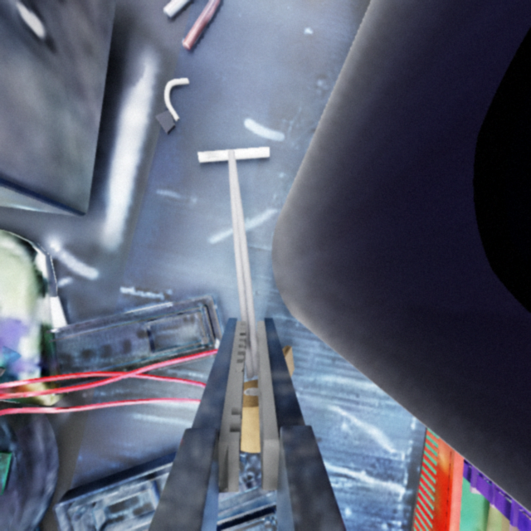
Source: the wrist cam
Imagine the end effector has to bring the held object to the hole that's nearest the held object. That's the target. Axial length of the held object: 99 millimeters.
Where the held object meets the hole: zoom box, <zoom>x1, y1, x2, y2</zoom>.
<zoom>200, 320, 310, 430</zoom>
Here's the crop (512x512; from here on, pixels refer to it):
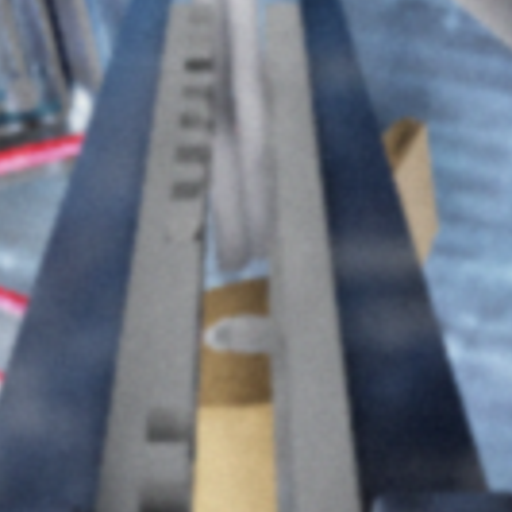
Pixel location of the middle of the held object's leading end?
(249, 266)
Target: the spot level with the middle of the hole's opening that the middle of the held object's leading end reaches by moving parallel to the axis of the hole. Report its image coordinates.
(252, 292)
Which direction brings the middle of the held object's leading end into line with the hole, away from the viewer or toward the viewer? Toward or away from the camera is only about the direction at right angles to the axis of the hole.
toward
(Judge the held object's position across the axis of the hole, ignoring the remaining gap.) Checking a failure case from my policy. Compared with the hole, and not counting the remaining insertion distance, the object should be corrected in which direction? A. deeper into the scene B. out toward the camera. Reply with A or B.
B
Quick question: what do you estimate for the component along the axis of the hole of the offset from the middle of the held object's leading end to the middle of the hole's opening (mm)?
2.3 mm
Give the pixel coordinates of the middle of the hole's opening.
(258, 333)
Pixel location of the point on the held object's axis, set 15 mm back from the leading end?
(233, 95)
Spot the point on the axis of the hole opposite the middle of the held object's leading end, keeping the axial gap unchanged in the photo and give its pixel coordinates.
(254, 304)
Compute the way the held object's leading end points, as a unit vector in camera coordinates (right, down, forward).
[0.11, 0.99, -0.08]
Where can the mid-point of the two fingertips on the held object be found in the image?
(234, 57)
